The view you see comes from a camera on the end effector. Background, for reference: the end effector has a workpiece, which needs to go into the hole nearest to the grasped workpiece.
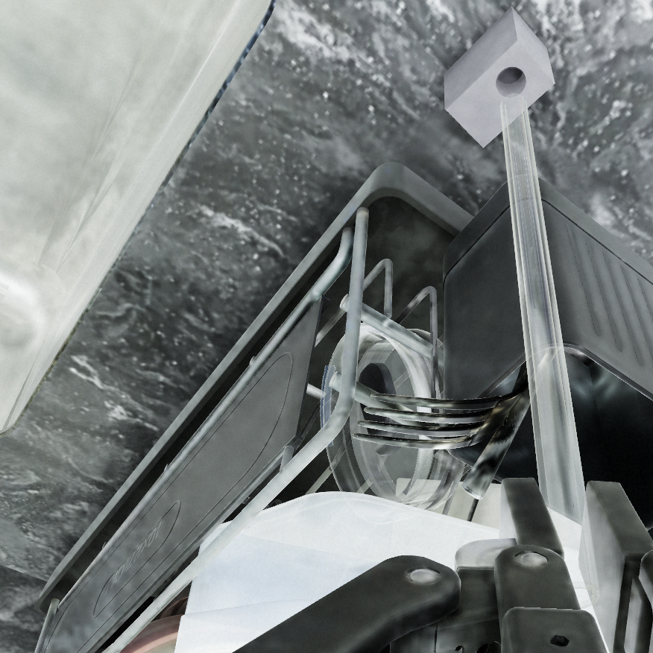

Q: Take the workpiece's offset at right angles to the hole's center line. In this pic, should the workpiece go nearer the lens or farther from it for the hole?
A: Nearer
